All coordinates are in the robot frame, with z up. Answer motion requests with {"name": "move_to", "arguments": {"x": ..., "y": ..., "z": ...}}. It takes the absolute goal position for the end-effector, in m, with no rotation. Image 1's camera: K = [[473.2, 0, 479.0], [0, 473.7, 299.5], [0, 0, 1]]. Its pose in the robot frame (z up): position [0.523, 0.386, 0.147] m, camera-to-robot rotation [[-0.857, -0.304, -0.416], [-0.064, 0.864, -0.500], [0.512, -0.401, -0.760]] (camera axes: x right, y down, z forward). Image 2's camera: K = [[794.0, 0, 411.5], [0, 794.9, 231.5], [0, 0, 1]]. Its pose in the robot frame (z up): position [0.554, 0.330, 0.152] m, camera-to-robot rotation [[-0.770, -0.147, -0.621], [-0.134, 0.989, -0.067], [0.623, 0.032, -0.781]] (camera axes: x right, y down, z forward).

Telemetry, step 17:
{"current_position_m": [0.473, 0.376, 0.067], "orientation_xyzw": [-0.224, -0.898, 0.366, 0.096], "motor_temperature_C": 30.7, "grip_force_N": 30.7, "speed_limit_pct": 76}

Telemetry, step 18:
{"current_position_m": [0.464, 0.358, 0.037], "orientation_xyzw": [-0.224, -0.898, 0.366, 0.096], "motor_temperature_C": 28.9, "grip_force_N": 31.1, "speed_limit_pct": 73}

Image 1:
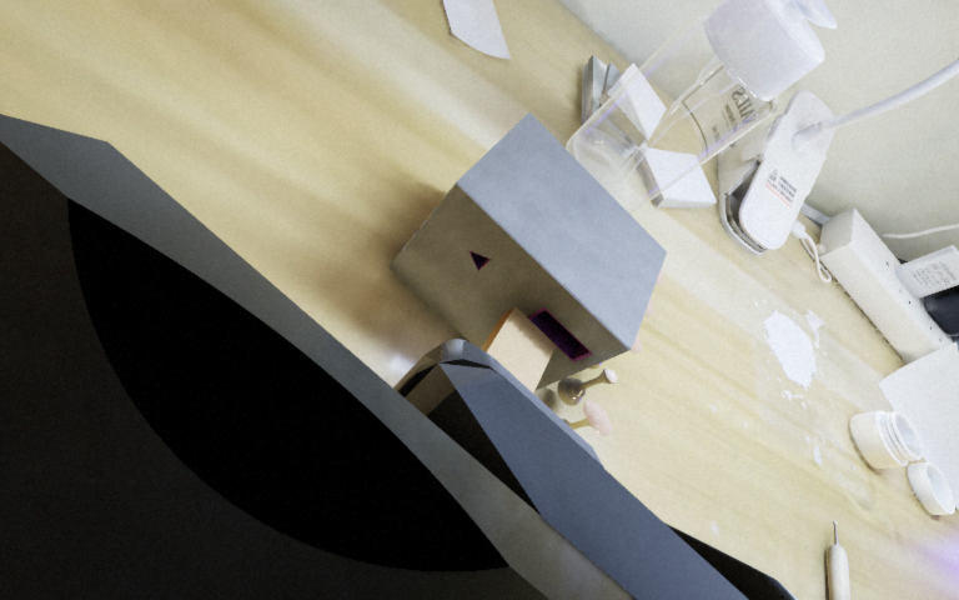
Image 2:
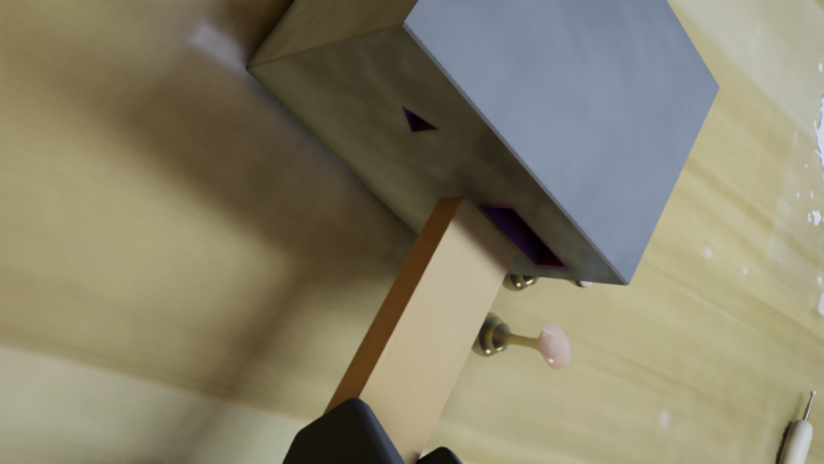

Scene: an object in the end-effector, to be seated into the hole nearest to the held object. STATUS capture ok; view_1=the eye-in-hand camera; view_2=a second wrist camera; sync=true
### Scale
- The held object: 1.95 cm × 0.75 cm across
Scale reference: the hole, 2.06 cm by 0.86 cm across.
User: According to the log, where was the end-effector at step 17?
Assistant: [0.473, 0.376, 0.067]

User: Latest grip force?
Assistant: 31.1 N
